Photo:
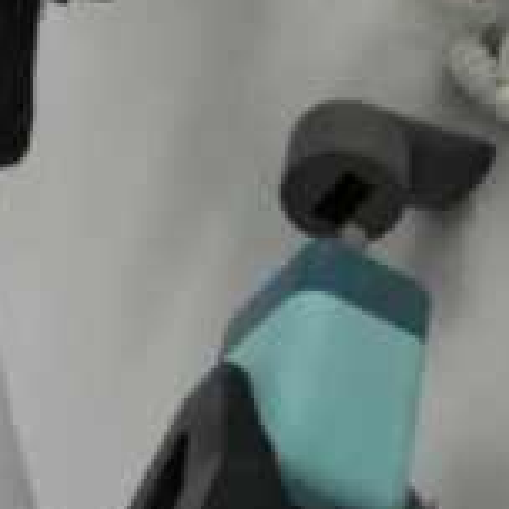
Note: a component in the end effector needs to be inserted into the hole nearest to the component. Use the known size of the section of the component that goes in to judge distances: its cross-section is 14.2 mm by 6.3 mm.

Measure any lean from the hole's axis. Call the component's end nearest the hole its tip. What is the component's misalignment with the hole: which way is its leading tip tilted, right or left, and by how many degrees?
Right, 5 degrees
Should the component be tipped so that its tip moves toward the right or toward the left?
Its tip should move toward the left.
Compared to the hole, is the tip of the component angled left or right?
Right.
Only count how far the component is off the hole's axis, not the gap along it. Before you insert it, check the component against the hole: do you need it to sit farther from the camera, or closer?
Farther
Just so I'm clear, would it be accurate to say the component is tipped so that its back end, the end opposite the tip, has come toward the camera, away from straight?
No
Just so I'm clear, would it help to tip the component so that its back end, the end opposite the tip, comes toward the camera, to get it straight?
Yes
